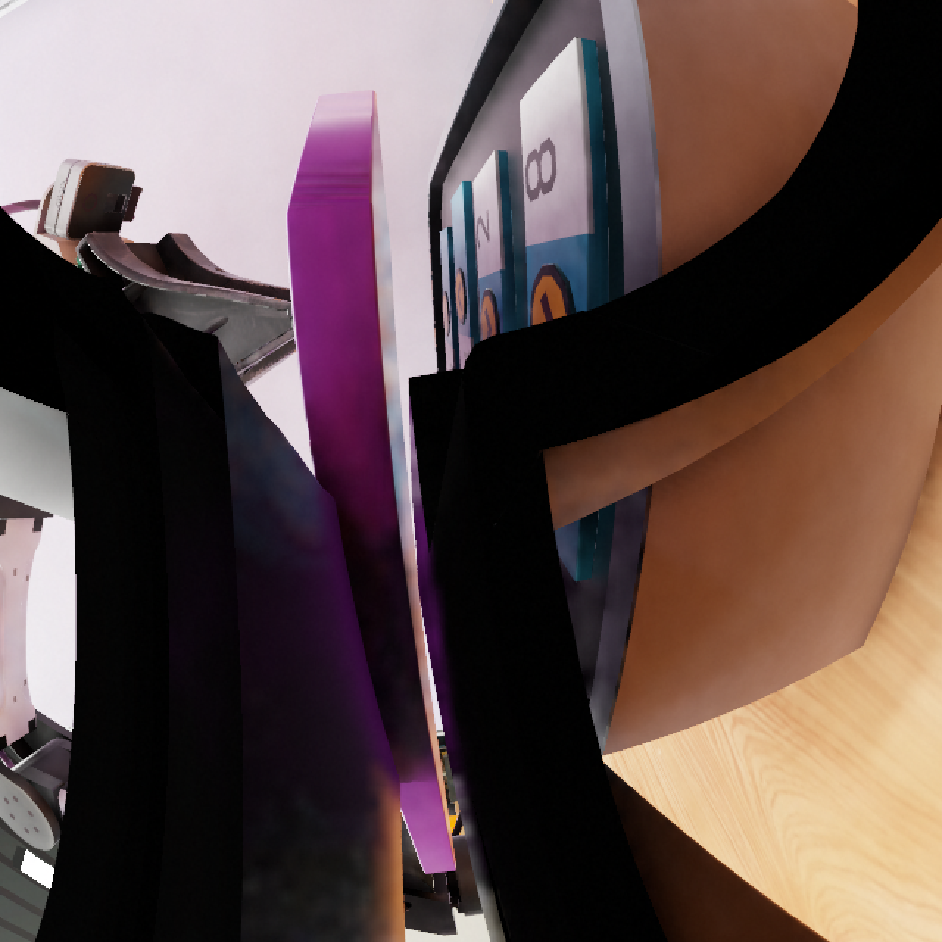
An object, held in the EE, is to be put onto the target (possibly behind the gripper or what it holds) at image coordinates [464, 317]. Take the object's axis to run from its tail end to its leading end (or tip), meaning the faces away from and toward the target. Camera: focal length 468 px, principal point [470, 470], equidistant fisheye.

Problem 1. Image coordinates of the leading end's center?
[402, 440]
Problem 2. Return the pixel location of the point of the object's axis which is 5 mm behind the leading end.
[385, 442]
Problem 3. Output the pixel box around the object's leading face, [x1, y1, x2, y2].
[370, 8, 461, 892]
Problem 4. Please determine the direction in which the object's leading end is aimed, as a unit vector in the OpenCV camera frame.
[0.99, -0.09, 0.13]
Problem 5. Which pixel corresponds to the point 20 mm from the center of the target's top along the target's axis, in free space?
[392, 322]
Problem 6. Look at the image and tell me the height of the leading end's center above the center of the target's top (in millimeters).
20.1
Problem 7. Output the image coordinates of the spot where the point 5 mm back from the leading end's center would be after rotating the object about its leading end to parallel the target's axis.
[385, 442]
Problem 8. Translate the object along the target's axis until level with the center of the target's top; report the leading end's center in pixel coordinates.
[469, 433]
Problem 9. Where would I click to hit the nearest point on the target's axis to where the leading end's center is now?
[392, 322]
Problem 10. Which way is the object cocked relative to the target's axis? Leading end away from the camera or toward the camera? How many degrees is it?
0.6° toward
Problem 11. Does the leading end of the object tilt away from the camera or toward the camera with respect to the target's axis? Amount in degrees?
0.6° toward
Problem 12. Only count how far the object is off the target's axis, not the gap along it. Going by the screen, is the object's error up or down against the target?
The error is down on the screen.
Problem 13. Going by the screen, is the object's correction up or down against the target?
The correction is up on the screen.
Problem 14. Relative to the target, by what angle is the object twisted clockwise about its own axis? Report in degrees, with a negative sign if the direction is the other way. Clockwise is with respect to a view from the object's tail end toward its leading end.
0.6
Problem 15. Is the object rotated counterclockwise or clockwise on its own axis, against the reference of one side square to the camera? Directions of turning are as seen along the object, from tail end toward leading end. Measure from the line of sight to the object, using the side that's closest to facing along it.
Clockwise
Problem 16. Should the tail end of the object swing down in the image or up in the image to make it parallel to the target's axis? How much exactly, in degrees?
0.5° down
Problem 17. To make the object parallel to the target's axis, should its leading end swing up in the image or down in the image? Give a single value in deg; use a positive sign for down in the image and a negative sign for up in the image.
-0.5
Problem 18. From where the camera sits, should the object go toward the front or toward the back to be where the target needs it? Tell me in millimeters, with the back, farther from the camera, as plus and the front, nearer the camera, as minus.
-6.7 mm
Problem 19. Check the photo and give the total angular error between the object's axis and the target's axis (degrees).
0.8
